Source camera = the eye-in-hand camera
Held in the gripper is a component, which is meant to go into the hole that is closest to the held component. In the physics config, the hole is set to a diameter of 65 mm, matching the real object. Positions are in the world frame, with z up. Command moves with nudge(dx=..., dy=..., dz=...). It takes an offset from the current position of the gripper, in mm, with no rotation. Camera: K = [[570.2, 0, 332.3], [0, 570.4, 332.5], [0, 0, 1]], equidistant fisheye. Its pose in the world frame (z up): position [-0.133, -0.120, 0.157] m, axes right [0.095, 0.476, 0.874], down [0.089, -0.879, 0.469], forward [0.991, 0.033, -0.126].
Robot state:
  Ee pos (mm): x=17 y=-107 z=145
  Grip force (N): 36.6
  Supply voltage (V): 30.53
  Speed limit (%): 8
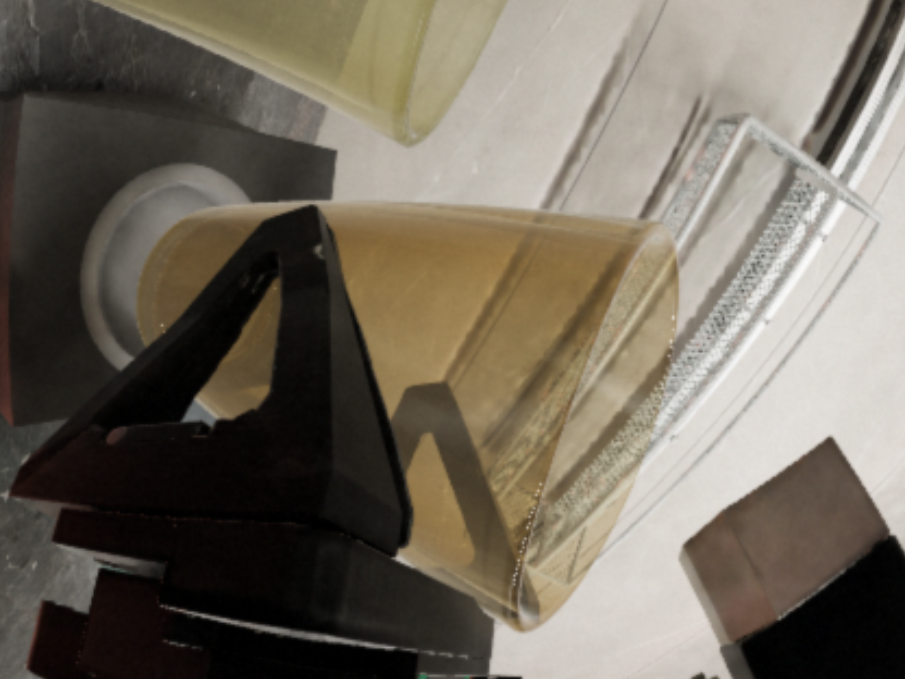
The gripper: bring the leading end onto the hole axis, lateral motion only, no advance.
nudge(dx=-9, dy=1, dz=-6)
